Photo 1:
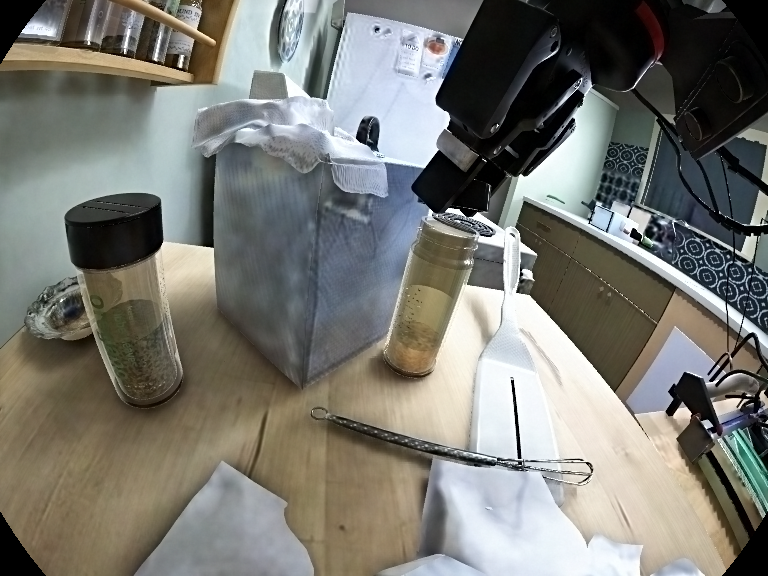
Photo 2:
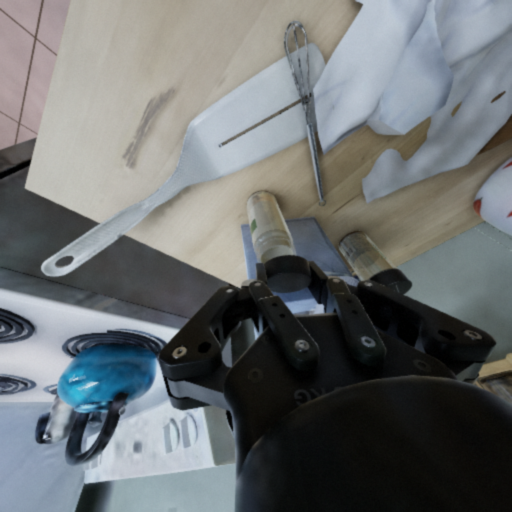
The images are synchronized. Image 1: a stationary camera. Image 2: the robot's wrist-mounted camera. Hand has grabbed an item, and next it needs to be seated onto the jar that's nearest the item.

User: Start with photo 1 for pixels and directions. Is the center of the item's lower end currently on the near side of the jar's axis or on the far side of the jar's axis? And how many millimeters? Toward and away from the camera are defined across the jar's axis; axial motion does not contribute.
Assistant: 4.3 mm to the near side

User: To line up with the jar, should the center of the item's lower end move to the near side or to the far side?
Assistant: far side

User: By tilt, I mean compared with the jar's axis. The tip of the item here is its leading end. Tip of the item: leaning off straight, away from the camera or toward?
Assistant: Toward

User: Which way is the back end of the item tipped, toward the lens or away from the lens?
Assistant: Away from the lens

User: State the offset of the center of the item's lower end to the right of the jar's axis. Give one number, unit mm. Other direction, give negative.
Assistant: -1.6

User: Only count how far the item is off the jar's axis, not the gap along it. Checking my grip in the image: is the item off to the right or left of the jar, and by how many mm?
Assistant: Left, 1.6 mm

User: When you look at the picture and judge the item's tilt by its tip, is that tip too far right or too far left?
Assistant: The tip is too far right.
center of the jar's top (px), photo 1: [450, 225]
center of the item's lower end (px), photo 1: [453, 207]
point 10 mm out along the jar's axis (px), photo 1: [455, 209]
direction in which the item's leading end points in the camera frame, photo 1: [-0.11, 0.96, 0.25]
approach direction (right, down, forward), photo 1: [-0.20, 0.88, 0.44]
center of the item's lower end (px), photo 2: [285, 267]
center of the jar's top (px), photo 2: [277, 259]
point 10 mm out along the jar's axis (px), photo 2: [279, 267]
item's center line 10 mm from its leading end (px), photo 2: [286, 277]
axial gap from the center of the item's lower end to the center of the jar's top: 11.6 mm
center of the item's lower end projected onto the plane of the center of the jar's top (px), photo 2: [282, 258]
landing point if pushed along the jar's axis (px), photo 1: [447, 226]
